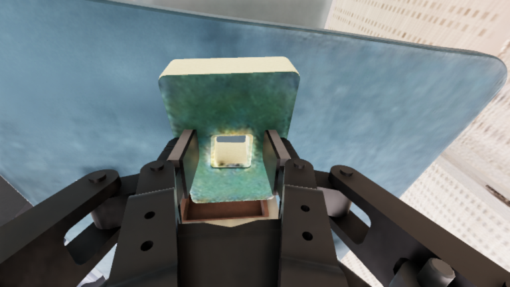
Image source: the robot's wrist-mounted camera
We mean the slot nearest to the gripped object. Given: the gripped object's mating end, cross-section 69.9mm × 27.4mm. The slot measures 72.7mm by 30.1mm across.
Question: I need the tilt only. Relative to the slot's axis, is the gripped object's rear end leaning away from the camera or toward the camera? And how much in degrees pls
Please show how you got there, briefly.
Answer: If it were straight, the gripped object would be seen about 38° from end-on
It's seen about 38° from end-on
Its rear end leans 38 - 38 = 0°
So: 0 deg
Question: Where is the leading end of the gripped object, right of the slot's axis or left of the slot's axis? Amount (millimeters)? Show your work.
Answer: Leading end at (233, 189), slot at (225, 203)
Gap along the axis ≈ 17.1 mm
Pushed straight in, it lands at (233, 200)
Its miss has a component of 8.7 px right
Scale that way ≈ 1.06 px/mm
Offset = 8.7 / 1.06 = 8.2 mm
So: Right, 8.2 mm
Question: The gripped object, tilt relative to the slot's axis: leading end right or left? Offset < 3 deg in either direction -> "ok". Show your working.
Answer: Leading end at (233, 189)
50 mm back along its center line: (232, 146)
If it were straight, that would be at (233, 146)
The difference has a component of 1.2 px left
At about 1.35 px/mm, that's 1.2 / 1.35 = 0.9 mm
Its rear end leans asin(0.9 / 50) = 1° that way, so its leading end points right
So: ok
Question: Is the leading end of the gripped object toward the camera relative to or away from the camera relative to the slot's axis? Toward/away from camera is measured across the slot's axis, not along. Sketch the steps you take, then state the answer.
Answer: Leading end at (233, 189), slot at (225, 203)
Gap along the axis ≈ 17.1 mm
Pushed straight in, it lands at (233, 200)
Its miss has a component of 2.5 px away from the camera
Scale that way ≈ 0.9 px/mm
Offset = 2.5 / 0.9 = 2.8 mm
So: Away
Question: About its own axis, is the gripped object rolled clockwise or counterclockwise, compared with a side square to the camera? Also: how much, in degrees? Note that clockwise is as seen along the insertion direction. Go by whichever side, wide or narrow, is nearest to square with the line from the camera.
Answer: Clockwise, 1 deg
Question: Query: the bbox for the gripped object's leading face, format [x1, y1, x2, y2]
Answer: [194, 176, 272, 204]
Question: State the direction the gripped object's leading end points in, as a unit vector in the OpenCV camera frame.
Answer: [-0.05, 0.78, 0.63]
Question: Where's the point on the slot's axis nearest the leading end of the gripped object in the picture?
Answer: (224, 192)
